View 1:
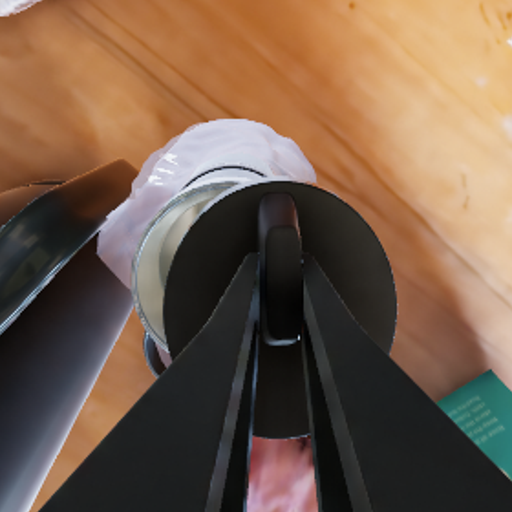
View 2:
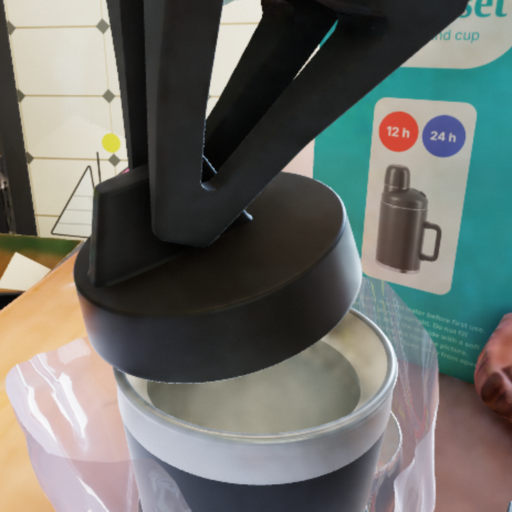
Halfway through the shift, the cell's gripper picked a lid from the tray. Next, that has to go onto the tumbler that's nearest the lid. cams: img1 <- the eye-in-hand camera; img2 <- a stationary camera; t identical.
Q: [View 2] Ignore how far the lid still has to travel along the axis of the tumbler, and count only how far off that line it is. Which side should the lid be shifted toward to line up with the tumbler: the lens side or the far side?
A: the lens side
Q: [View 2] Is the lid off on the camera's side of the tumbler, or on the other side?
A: the other side
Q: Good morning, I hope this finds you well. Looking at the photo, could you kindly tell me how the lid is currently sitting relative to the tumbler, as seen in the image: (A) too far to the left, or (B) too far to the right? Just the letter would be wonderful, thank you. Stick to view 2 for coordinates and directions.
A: A
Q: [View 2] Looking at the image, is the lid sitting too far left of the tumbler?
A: Yes
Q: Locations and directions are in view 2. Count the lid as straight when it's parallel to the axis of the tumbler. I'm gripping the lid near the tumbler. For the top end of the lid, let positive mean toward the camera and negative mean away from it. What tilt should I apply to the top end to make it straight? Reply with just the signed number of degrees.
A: -9
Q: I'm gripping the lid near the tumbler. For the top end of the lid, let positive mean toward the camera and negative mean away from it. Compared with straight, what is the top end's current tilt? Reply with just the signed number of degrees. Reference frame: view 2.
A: 9
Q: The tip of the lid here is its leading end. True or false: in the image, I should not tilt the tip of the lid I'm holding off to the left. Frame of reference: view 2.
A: False
